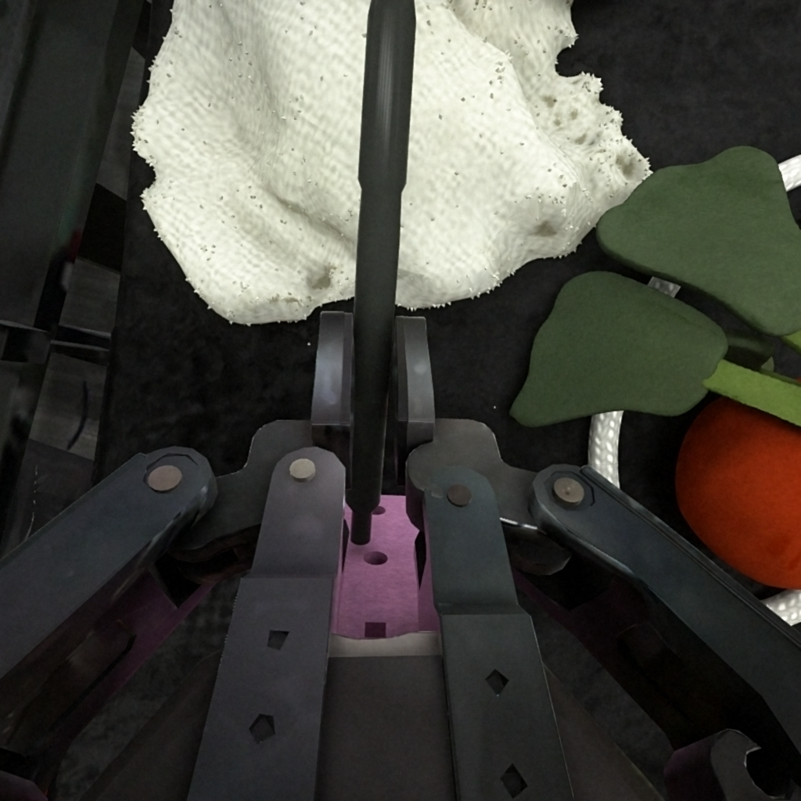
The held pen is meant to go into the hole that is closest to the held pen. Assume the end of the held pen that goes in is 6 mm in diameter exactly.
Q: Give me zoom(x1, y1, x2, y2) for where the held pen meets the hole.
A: zoom(280, 460, 440, 620)
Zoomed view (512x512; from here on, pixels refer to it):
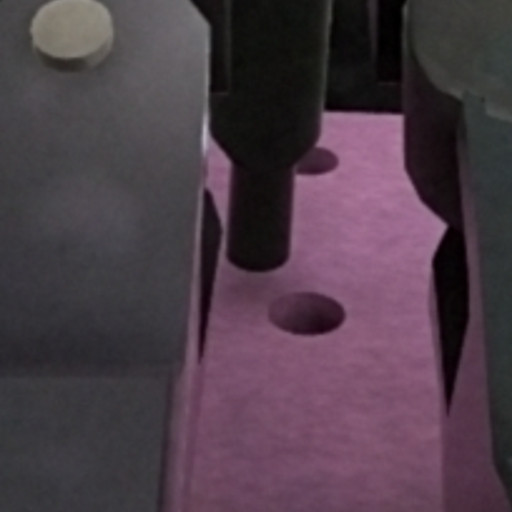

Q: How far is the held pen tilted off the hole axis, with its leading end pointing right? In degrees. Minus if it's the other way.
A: -0.5
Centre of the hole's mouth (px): [306, 313]

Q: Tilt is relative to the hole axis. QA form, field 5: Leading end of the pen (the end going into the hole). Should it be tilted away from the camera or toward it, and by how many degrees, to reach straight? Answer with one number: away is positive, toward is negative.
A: -5.5°

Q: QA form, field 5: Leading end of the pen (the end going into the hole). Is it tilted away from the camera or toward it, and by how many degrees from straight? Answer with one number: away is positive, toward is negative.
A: 5.5°
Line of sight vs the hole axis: 57.4°

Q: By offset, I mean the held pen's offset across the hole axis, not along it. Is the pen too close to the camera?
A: No.
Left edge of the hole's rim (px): [267, 311]
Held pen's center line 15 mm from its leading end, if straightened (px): [265, 101]
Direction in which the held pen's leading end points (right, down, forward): [-0.08, 0.93, 0.35]
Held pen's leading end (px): [257, 252]
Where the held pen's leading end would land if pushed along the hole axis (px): [255, 292]
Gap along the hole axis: 4.1 mm
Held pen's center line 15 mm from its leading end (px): [266, 109]
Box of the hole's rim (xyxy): [267, 291, 345, 335]
